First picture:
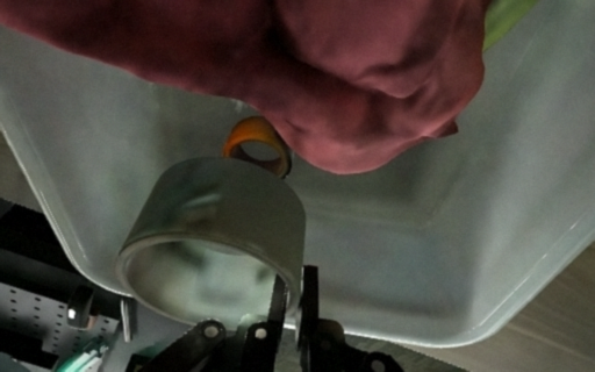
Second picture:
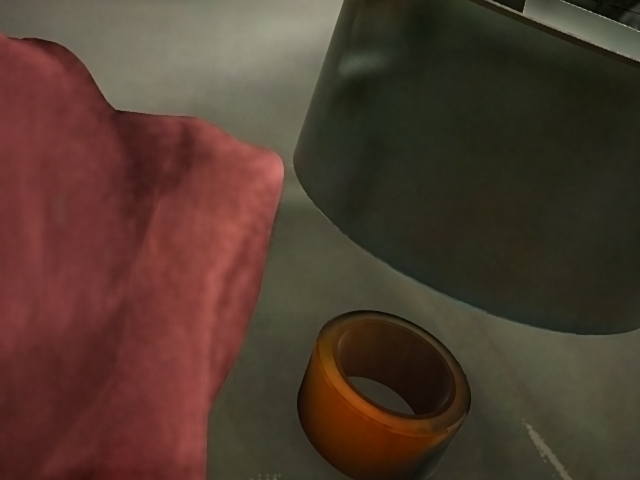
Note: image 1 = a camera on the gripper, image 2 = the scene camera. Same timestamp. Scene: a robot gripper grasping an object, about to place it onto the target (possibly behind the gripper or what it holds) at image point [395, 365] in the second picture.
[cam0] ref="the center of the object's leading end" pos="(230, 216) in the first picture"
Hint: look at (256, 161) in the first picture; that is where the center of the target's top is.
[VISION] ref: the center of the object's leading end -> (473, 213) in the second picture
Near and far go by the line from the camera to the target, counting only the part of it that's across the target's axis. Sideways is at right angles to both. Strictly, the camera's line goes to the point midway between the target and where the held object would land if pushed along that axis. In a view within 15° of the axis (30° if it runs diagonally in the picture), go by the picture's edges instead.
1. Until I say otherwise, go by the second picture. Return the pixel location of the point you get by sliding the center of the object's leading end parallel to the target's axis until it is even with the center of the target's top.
(397, 377)

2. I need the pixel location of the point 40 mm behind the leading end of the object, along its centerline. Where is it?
(558, 43)

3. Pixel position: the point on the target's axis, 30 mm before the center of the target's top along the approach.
(433, 282)

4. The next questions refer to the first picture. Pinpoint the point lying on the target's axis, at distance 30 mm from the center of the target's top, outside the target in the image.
(247, 190)

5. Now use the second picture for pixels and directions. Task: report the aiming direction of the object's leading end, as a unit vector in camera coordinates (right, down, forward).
[-0.31, 0.82, 0.47]

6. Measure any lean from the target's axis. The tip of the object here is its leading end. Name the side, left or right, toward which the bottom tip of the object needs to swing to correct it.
right

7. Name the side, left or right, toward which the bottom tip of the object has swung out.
left

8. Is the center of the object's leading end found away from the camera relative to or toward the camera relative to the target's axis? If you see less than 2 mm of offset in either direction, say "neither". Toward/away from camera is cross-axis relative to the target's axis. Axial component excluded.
toward

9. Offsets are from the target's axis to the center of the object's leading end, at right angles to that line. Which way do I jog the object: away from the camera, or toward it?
away

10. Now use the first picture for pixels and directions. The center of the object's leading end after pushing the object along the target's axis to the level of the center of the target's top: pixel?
(250, 159)

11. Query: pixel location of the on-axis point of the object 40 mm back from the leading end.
(212, 280)

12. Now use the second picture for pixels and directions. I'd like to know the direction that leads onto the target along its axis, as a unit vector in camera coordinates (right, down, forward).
[-0.26, 0.81, 0.53]

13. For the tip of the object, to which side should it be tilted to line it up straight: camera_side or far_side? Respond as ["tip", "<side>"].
["tip", "far_side"]

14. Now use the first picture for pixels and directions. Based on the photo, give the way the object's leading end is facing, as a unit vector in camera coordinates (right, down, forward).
[0.08, -0.70, 0.71]
